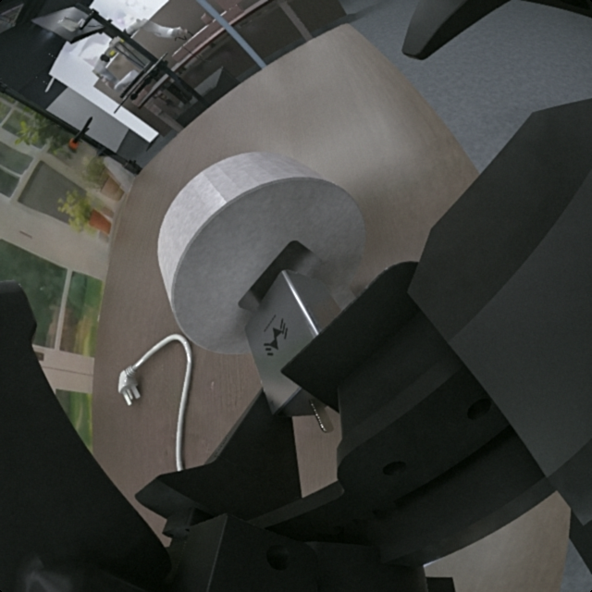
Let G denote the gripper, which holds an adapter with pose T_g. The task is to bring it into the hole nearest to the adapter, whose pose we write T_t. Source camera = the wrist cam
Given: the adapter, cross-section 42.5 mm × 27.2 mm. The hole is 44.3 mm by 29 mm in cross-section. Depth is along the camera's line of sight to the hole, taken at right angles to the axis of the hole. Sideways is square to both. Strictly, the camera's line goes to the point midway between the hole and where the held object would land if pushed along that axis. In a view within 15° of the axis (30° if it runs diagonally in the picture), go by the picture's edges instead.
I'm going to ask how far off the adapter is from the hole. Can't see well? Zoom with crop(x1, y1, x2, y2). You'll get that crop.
crop(80, 130, 420, 470)
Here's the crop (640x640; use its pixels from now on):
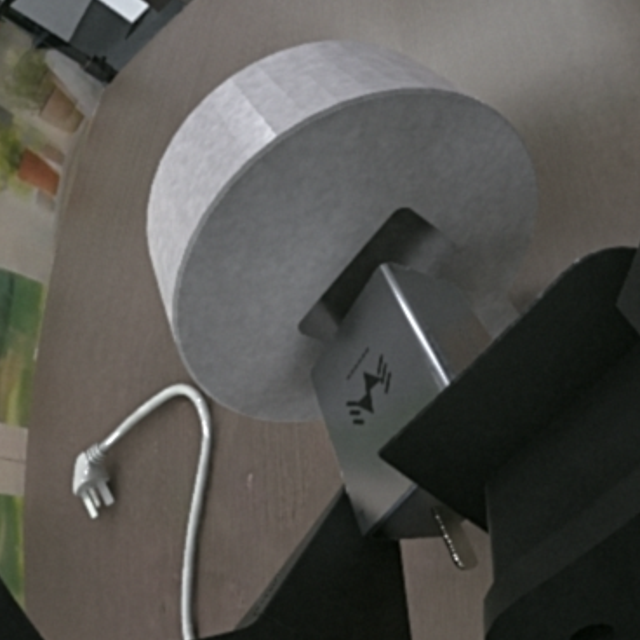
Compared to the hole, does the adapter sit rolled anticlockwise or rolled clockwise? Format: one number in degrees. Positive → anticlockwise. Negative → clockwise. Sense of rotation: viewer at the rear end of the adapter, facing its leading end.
+12.9
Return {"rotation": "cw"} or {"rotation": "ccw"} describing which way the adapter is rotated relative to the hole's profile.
{"rotation": "ccw"}
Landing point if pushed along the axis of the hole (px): [368, 312]
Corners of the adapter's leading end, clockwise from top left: [382, 256], [462, 286], [382, 392], [304, 377]
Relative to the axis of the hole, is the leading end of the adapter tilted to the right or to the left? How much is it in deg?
7.3° right
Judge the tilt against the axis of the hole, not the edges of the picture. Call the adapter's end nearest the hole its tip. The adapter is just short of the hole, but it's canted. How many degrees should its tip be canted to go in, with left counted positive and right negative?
+7.3°
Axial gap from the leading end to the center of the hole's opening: 8 mm
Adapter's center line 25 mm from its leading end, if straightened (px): [430, 399]
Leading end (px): [382, 332]
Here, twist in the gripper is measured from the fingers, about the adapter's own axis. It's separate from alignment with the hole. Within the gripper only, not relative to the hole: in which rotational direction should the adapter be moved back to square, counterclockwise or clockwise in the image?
Clockwise
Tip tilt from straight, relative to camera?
8.6° away from the camera.
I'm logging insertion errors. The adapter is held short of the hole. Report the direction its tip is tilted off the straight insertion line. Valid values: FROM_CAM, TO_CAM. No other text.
FROM_CAM
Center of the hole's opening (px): [379, 286]
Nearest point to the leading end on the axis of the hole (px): [393, 305]
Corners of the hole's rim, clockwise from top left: [402, 202], [460, 245], [360, 354], [292, 330]
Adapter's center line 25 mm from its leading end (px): [414, 399]
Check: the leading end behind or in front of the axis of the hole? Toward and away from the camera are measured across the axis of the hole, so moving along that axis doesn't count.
Behind
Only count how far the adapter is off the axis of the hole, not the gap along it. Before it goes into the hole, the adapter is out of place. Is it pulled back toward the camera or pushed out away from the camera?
Pushed out
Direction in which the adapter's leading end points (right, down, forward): [-0.34, -0.63, 0.70]
